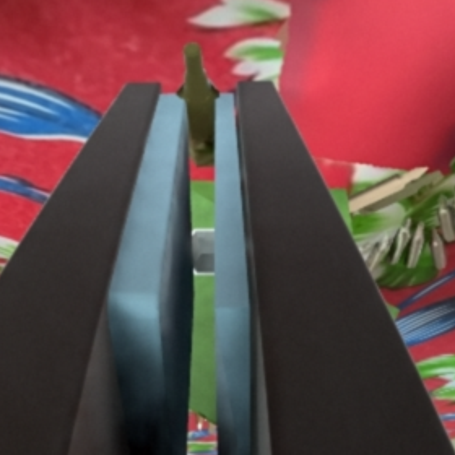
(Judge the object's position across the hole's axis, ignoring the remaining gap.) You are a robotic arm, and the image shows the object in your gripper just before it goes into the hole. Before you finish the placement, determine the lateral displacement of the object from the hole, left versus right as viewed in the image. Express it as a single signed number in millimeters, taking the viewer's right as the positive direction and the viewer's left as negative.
+1.7 mm
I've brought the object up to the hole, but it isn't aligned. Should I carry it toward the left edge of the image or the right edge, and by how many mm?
The left edge, 1.7 mm
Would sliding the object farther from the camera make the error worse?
Yes
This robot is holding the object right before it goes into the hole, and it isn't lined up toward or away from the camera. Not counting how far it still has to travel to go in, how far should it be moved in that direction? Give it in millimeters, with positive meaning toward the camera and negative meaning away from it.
+3.3 mm
